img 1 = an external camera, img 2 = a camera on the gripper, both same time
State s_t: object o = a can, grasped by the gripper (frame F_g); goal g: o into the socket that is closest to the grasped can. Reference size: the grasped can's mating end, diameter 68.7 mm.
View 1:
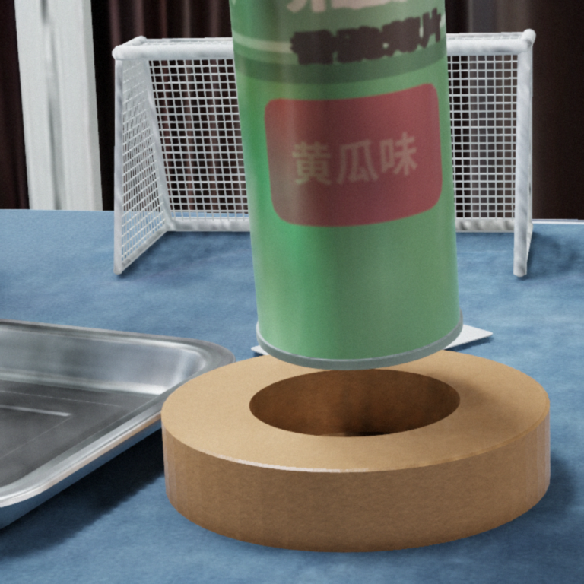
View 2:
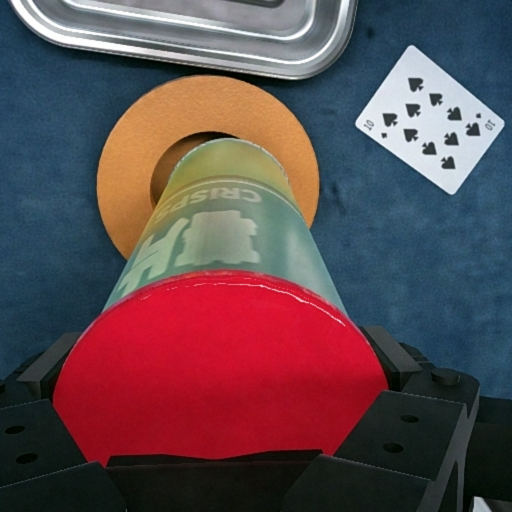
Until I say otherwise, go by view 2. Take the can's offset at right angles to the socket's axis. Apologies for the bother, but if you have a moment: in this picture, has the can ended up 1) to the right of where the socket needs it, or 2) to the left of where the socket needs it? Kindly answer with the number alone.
1
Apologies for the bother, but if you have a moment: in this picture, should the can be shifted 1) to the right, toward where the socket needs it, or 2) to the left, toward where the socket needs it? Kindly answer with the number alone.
2
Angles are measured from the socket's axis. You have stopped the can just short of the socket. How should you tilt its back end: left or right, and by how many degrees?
Right, 6°
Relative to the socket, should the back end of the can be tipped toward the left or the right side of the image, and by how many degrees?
Toward the right side, 6 degrees
